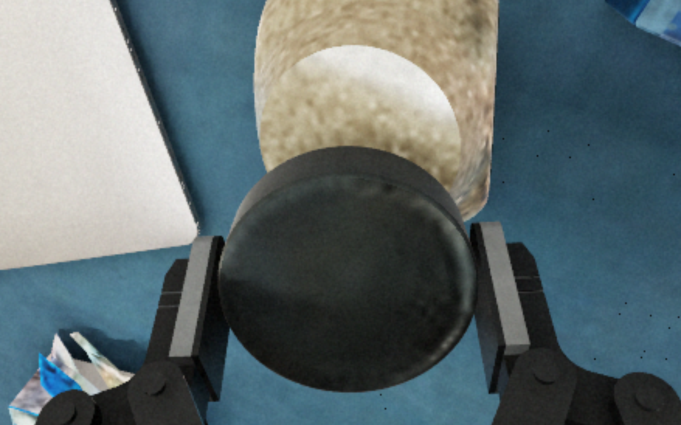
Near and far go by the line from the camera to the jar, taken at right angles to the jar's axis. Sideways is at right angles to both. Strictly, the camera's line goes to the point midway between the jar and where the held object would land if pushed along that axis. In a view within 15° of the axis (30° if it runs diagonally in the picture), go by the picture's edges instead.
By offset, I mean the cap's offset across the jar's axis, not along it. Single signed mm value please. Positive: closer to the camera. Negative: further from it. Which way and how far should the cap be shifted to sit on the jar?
27
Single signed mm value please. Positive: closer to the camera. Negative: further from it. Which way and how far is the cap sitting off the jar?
-27
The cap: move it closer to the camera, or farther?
Closer
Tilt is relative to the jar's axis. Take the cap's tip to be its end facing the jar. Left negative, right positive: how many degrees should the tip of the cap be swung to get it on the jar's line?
10°
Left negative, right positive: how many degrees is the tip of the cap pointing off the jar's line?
-10°
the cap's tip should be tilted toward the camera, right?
yes
